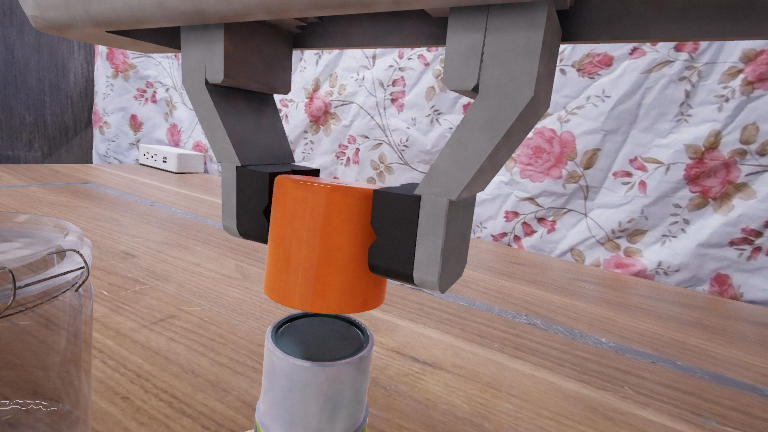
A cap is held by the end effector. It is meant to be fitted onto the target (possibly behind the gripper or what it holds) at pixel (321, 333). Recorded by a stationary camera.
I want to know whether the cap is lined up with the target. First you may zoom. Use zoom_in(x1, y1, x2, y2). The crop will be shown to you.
zoom_in(180, 110, 500, 430)
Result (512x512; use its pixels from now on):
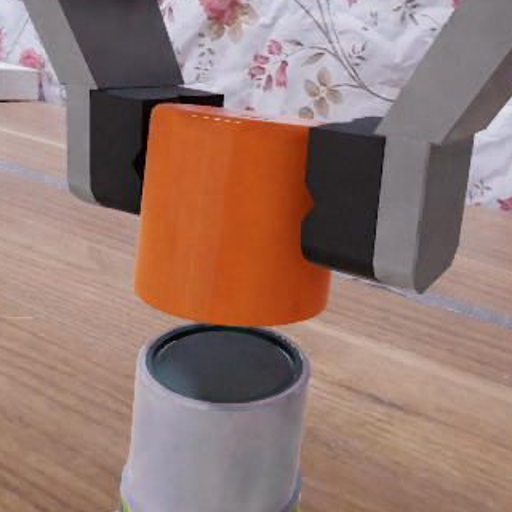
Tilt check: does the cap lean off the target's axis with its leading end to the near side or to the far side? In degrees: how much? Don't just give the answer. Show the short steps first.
If it were straight, the cap would be seen about 66° from end-on
It's seen about 72° from end-on
Its rear end leans 72 - 66 = 6° to the far side, so its leading end points to the near side
So: 6° to the near side
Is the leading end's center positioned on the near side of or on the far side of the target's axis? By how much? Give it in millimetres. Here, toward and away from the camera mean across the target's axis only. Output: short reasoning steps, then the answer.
Leading end at [232, 290], target at [226, 357]
Gap along the axis ≈ 10.4 mm
Pushed straight on, it lands at [225, 358]
Its miss has a component of 0.4 px to the near side
Scale that way ≈ 3.62 px/mm
Offset = 0.4 / 3.62 = 0.1 mm
So: 0.1 mm to the near side
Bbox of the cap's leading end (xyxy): [133, 261, 327, 326]
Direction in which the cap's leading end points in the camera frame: [-0.13, 0.98, 0.12]
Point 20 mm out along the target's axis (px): [240, 223]
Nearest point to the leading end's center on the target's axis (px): [233, 289]
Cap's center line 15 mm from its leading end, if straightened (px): [243, 185]
